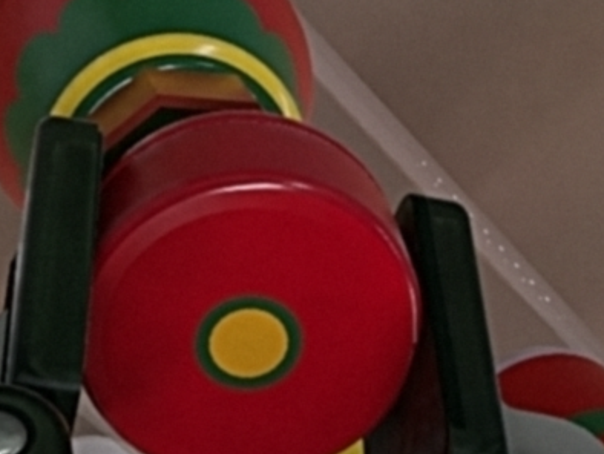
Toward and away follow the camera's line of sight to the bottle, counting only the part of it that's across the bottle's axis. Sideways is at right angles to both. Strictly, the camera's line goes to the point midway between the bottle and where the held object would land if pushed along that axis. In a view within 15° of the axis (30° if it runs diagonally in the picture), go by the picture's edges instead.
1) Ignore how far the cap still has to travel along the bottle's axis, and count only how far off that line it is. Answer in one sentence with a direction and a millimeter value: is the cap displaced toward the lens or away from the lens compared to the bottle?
It is displaced 2.6 mm away from the lens.
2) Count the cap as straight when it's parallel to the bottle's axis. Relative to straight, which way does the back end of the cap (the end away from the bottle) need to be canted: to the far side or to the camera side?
Camera side
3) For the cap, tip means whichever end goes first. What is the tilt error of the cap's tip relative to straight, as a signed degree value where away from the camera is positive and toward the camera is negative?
-2°
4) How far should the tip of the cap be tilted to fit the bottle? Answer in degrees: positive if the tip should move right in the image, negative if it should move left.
-7°
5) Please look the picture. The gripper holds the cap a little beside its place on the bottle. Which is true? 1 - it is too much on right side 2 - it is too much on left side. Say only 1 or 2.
1
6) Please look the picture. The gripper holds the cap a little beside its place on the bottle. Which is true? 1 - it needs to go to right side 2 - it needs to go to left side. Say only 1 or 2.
2
